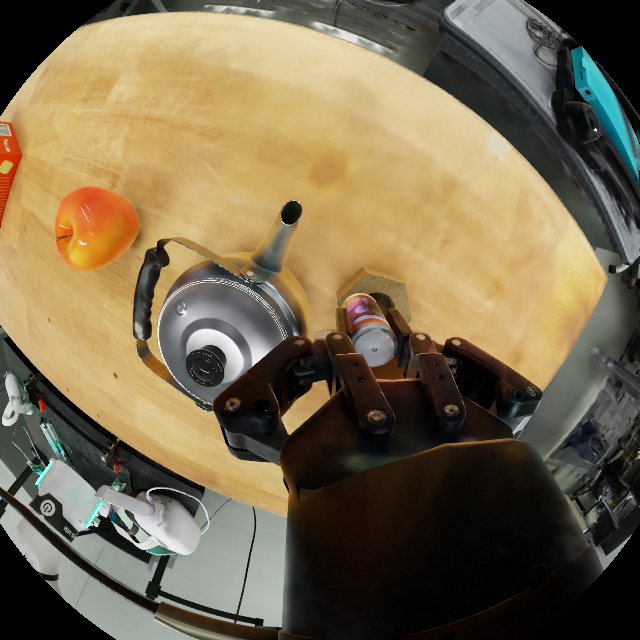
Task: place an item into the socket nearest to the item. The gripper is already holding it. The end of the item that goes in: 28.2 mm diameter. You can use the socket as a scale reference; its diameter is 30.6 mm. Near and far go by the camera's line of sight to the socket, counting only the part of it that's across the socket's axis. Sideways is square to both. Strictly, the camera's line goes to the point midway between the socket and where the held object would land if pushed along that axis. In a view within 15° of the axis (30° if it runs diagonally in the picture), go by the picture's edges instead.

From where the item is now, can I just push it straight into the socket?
Not yet. Swing the item's rear end 5° towards the camera, pivoting on its leading end. Move the item 11 mm right and 8 mm away from the camera. Then push it straight in.
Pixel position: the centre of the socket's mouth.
(376, 311)
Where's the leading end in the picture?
(359, 309)
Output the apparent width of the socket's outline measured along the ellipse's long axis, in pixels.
40 px
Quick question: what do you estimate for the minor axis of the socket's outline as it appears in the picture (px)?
37 px
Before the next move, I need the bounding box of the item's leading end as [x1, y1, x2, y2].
[341, 292, 377, 325]
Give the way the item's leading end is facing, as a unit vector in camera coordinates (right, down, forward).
[0.02, -0.44, 0.90]
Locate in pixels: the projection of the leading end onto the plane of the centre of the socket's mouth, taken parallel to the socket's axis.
(359, 308)
